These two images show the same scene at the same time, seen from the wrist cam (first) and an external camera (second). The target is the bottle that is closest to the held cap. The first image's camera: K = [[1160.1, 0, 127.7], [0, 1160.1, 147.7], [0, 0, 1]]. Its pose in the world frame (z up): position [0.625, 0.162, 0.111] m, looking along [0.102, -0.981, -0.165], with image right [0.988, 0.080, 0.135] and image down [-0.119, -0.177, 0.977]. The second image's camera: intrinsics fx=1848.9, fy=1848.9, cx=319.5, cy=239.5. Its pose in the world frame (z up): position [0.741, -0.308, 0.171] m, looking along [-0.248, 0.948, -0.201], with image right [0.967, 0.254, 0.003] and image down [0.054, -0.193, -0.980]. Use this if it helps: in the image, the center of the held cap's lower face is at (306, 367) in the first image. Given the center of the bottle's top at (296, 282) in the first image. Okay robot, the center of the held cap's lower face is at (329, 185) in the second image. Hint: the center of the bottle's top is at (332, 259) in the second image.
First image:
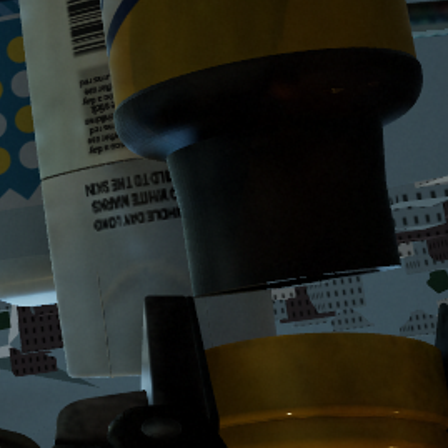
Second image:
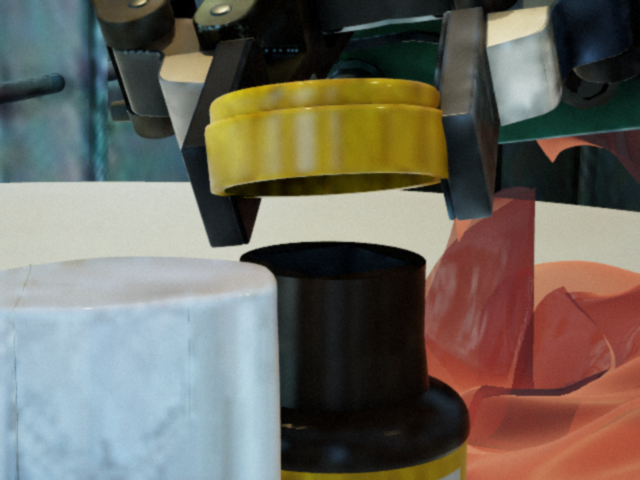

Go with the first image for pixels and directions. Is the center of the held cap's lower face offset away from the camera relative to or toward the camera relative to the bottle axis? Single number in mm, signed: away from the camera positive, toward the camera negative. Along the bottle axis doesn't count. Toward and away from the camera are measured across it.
0
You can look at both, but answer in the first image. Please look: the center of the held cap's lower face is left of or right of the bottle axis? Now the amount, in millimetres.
left, 1 mm
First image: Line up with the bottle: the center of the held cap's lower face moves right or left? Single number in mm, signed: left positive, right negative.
-1
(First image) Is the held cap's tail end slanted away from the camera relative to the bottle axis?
no
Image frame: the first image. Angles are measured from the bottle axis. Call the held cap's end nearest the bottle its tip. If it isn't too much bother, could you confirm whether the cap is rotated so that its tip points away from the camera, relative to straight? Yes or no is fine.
Yes
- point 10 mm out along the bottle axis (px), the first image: (307, 349)
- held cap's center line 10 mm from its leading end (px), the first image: (312, 434)
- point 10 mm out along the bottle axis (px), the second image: (332, 200)
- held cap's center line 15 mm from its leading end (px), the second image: (324, 96)
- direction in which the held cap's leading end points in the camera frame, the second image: [0.06, 1.00, -0.06]
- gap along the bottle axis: 13 mm
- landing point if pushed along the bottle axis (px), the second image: (329, 258)
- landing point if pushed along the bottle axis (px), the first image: (292, 283)
